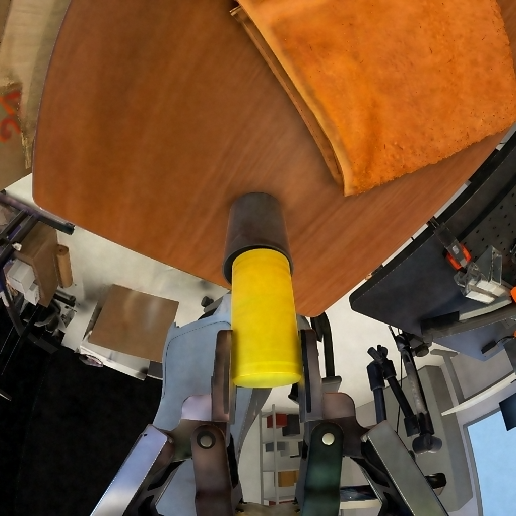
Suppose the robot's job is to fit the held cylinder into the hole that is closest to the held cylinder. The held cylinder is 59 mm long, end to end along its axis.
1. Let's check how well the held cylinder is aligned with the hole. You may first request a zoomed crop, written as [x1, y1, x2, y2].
[160, 110, 440, 390]
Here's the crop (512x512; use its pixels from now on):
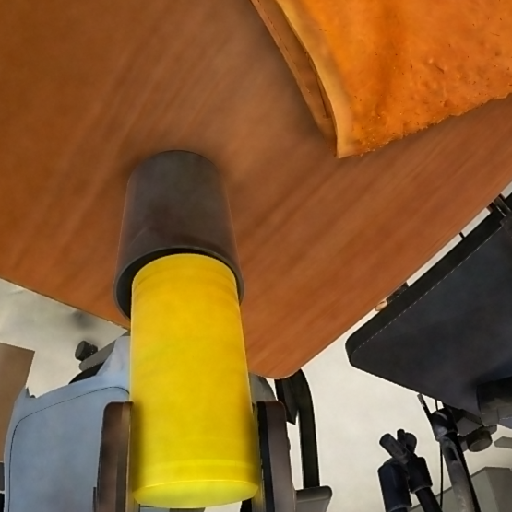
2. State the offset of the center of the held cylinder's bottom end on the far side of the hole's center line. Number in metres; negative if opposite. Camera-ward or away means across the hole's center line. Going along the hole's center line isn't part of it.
-0.018
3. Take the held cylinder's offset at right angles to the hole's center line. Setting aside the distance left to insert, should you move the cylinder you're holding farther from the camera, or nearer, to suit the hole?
Farther
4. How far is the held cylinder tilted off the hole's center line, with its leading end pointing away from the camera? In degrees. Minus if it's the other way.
-8
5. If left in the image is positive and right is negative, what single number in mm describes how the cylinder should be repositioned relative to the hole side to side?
+2 mm
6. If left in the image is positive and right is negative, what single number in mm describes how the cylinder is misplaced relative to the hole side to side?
-2 mm
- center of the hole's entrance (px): x=178, y=295
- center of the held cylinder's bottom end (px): x=184, y=287
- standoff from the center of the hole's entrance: 0.014 m
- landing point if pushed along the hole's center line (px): x=182, y=254
